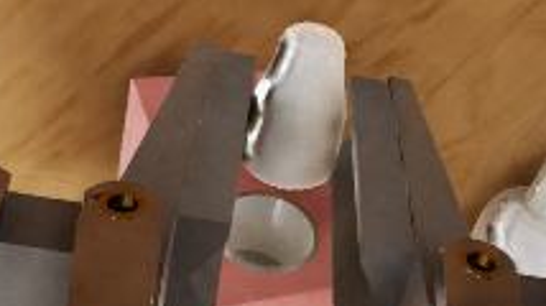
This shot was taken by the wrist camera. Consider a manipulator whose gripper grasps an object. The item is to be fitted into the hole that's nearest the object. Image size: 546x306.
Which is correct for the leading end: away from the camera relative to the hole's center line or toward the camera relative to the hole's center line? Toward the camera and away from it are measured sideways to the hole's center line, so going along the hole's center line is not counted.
away

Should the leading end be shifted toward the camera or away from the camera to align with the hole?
toward

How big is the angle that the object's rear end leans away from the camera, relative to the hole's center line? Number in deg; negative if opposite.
6

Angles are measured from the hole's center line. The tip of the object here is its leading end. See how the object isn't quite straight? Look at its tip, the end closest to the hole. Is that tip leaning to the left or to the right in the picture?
Right

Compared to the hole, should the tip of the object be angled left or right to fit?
Left.

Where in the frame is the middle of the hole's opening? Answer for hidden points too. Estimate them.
(266, 230)

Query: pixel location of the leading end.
(285, 163)

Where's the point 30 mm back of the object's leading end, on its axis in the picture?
(318, 34)

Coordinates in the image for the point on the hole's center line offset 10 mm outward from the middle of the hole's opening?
(276, 197)

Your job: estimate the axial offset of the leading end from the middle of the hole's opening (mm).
17 mm

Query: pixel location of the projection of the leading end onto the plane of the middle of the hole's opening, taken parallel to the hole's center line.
(268, 219)
